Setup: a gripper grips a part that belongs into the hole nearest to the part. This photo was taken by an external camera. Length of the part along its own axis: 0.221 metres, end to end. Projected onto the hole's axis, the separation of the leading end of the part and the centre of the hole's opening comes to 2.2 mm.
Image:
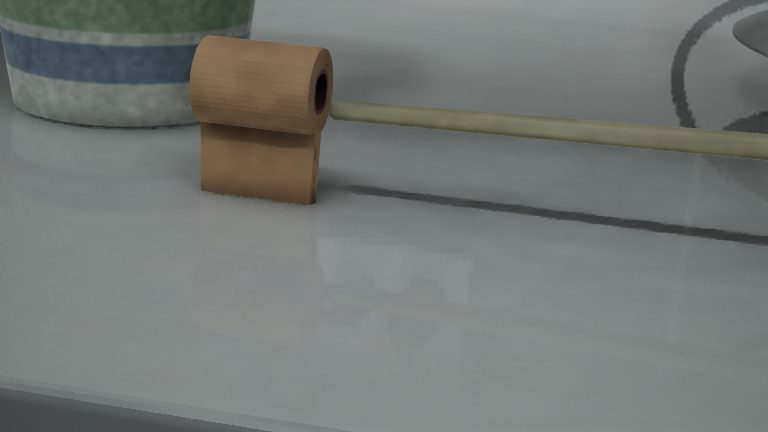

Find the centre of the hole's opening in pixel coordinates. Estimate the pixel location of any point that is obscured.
(321,91)

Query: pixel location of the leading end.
(331,109)

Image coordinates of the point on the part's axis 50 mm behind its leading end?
(590,131)

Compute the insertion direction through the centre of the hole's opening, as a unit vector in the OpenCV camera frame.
[-0.97, -0.13, 0.20]

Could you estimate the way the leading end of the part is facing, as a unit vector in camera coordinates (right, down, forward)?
[-0.97, -0.10, 0.21]

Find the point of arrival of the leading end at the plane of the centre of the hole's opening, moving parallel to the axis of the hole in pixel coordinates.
(321,108)

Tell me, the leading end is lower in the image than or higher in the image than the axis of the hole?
lower

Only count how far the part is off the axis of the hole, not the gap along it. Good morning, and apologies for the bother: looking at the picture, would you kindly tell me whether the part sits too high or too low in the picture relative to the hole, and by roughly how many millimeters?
Too low, by 3.2 mm

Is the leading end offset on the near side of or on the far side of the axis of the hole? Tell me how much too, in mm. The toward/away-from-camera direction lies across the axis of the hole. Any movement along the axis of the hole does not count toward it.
far side, 1.3 mm

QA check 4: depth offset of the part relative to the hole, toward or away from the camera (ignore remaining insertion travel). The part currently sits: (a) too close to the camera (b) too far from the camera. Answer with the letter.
b

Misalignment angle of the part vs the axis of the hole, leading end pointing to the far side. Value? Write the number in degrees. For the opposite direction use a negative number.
0
